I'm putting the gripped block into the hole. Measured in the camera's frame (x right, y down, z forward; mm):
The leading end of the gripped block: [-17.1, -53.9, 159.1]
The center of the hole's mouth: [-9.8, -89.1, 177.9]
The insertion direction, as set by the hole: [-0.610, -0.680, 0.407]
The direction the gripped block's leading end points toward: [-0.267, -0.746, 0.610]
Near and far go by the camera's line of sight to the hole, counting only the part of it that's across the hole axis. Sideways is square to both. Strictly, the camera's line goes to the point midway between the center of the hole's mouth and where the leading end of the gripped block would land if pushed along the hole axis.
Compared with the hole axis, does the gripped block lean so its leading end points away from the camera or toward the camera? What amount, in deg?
Away, 20 deg
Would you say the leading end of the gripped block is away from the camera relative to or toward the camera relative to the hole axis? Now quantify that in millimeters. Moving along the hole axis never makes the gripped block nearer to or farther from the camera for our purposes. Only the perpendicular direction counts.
Toward, 16.3 mm
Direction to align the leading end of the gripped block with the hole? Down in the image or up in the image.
Up
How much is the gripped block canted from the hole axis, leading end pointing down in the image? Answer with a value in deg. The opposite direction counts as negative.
-12
